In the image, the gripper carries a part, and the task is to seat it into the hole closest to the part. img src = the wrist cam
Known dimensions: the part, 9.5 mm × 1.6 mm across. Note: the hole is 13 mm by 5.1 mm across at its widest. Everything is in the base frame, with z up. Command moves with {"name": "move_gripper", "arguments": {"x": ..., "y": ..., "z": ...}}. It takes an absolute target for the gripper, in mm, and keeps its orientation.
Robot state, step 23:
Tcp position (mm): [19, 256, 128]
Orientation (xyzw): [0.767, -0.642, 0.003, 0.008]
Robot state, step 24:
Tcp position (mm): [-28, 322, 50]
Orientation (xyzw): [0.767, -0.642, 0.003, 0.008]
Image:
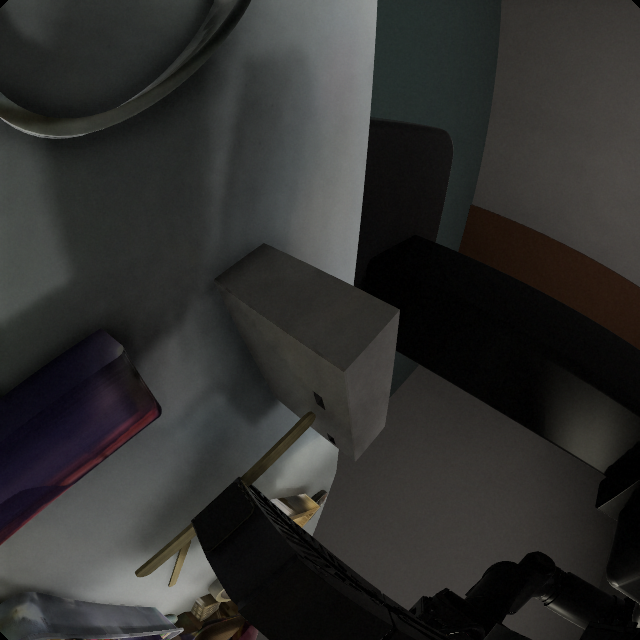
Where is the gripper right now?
[-28, 322, 50]
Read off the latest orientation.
[0.767, -0.642, 0.003, 0.008]
